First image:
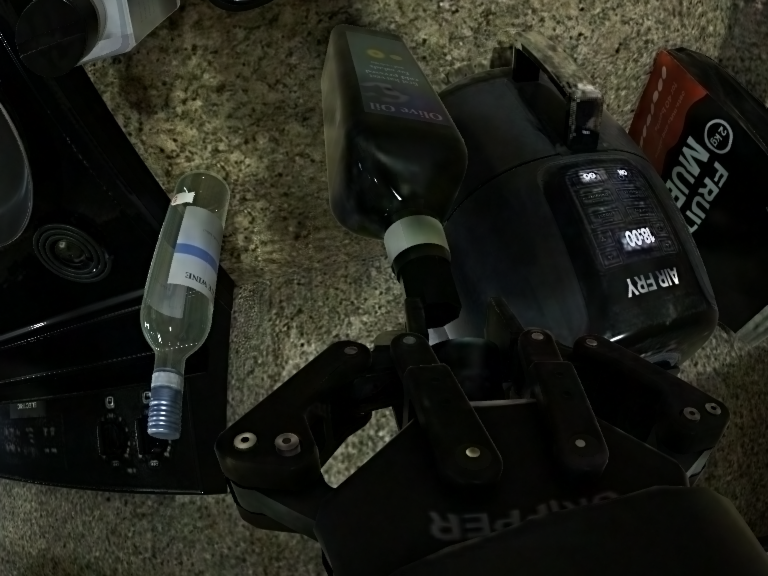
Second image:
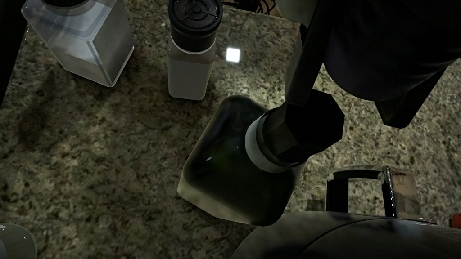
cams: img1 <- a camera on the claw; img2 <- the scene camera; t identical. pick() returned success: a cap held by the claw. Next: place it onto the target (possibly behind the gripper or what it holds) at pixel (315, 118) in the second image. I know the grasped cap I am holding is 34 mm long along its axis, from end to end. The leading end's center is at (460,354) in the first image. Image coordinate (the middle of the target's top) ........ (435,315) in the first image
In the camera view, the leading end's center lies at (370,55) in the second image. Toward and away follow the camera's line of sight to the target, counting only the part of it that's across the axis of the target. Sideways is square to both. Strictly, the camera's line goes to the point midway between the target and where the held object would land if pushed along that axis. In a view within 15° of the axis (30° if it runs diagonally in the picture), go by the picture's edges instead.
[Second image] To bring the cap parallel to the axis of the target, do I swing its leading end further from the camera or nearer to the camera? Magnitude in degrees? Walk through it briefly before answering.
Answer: If it were straight, the cap would be seen about 46° from end-on
It's seen about 40° from end-on
Its tail end leans 46 - 40 = 6° nearer to the camera, so its leading end points further from the camera
So: nearer, 6°

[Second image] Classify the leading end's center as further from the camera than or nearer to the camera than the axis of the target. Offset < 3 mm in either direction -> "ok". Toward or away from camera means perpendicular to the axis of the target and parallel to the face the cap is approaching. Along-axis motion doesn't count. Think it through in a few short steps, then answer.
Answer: The second image: leading end at (370,55), target at (315,118)
The first image: leading end at (460,354), target at (435,315)
Let g be the gap along the axis, d the offset away from the second image's camera, and s the offset downward in the second image
s ≈ -6.9 mm
In the second image it looks 24.5 mm out along the axis: 0.53 g + 0.85 d + 0.05 s = 24.5
In the first image it looks 17.4 mm out along the axis: 0.87 g - 0.29 d + 0.39 s = 17.4
Solving: g = 27.2 mm, d = 12.3 mm
So: further

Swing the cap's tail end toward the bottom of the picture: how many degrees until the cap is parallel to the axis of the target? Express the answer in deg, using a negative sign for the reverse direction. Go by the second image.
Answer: 6

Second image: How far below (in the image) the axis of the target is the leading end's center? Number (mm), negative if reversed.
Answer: -6.9
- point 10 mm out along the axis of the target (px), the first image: (440,334)
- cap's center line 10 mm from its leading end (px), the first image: (462,378)
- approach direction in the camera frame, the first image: [-0.15, -0.81, 0.57]
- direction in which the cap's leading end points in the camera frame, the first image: [0.01, -0.84, 0.55]
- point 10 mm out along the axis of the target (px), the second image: (328,110)
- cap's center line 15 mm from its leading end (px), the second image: (398,26)
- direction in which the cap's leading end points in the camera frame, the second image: [-0.03, 0.27, 0.96]
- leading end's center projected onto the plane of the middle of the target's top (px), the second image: (327,88)
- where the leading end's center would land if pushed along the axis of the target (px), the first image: (445,298)
